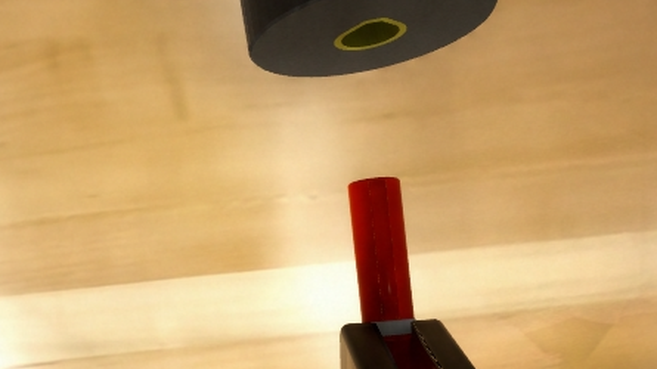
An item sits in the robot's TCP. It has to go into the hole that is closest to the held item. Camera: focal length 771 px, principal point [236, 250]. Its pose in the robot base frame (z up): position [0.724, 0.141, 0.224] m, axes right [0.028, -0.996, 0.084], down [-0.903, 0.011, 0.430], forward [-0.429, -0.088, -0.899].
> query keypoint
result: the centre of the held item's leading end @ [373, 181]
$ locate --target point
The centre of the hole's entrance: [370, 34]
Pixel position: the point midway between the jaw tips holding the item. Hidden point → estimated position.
[388, 360]
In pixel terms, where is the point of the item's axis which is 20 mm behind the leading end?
[383, 272]
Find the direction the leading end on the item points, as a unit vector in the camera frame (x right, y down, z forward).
[-0.09, -0.99, 0.09]
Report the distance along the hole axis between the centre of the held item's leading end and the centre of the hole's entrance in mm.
32.2 mm
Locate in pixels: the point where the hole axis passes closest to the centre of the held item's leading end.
[396, 176]
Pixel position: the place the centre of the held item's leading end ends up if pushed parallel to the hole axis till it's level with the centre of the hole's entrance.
[348, 39]
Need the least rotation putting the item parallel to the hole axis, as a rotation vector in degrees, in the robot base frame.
[2, 0, 3]
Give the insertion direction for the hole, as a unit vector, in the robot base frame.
[0.84, 0.14, -0.52]
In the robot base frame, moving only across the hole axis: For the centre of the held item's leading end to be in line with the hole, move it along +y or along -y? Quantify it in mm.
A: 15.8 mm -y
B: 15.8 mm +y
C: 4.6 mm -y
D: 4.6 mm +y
C
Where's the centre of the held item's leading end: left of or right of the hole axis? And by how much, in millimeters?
4.9 mm left
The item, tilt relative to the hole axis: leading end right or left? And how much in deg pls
4.0° right
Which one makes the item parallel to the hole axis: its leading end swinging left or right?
left
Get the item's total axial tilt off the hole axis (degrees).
4.1
